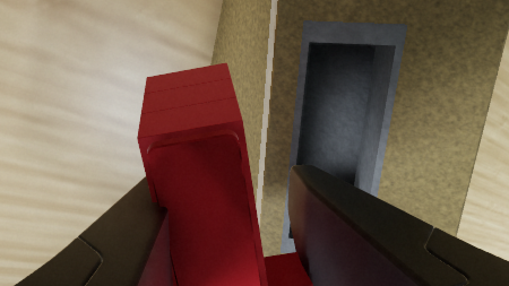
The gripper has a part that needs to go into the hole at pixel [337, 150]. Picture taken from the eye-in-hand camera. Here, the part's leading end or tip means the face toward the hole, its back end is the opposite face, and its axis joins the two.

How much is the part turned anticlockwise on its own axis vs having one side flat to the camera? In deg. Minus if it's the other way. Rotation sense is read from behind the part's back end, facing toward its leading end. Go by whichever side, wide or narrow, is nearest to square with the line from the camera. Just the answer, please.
4
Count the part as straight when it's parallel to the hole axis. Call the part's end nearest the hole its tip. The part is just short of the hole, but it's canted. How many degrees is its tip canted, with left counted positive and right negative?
+7°
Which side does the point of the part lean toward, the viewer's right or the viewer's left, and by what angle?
The viewer's left, 7°
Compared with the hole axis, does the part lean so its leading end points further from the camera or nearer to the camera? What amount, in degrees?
nearer, 1°
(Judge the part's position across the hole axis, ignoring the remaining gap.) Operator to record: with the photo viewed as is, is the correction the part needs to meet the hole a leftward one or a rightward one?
Rightward
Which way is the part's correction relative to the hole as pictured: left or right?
Right
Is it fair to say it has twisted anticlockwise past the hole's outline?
Yes
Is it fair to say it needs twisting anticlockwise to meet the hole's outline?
No
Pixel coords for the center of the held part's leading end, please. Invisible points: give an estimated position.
x=206, y=176
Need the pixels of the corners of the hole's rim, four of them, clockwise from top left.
x=309, y=42, x=395, y=45, x=361, y=243, x=288, y=238
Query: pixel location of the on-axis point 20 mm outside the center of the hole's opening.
x=350, y=192
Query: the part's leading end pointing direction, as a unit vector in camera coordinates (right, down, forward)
[-0.01, -0.42, 0.91]
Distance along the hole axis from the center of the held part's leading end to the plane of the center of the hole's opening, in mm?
16.1 mm
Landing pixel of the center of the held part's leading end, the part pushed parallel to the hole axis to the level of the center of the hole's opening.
x=212, y=145
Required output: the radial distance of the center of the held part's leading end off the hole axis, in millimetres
28.9 mm
